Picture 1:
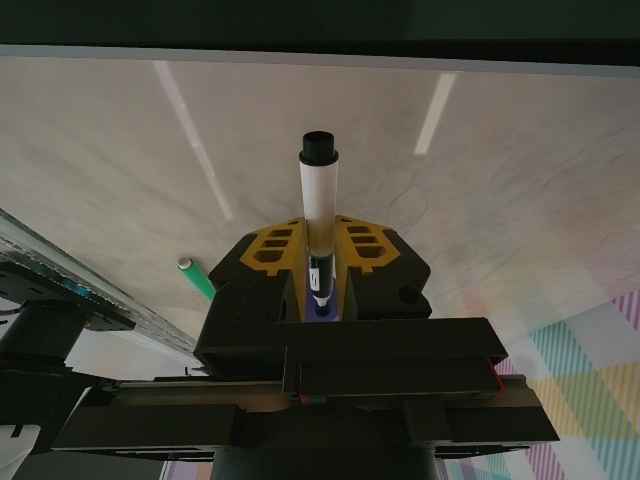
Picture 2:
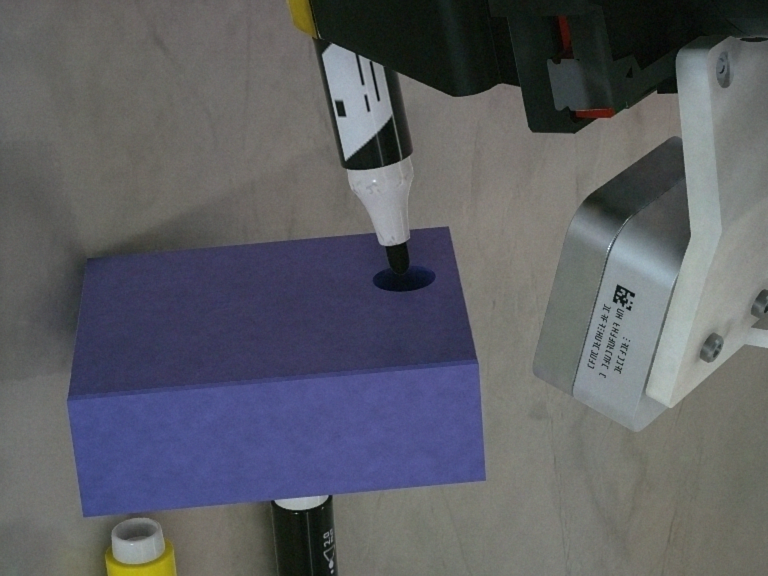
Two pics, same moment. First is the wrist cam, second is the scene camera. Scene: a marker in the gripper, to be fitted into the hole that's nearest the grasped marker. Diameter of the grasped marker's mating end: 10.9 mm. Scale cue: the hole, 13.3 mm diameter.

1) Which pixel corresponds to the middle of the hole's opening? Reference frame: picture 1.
(322, 308)

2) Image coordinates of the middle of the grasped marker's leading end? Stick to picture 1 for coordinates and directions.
(322, 307)

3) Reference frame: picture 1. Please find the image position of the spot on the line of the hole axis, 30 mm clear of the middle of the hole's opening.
(322, 292)

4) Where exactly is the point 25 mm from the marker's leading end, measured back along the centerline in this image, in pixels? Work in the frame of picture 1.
(321, 290)

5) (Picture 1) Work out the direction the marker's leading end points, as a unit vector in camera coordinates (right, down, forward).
[0.02, 0.72, 0.69]

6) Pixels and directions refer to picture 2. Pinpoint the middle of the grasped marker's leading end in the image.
(402, 274)

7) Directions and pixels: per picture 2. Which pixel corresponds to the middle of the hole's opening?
(404, 278)

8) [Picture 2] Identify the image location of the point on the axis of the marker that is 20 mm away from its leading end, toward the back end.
(382, 184)

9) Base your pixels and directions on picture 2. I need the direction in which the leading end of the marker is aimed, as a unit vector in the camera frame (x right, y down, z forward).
[0.20, 0.92, 0.34]

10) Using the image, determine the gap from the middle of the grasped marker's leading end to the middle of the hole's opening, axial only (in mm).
0.9

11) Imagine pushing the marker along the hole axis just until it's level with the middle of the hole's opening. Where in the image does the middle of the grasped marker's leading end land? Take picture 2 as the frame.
(402, 278)

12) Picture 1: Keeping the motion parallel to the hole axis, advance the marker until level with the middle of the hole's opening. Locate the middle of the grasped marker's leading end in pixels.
(322, 308)

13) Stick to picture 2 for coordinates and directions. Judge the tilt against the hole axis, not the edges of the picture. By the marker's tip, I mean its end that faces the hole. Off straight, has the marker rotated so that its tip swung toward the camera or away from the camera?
Toward the camera

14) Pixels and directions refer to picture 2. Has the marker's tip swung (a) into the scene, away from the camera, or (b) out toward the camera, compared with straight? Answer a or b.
b

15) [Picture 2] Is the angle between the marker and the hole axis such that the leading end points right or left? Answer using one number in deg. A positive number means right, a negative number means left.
7

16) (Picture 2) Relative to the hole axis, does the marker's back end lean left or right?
left

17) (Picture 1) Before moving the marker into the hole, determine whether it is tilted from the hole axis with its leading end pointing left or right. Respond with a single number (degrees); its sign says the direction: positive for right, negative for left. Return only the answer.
1

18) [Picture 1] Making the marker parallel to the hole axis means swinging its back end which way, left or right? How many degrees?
1° right
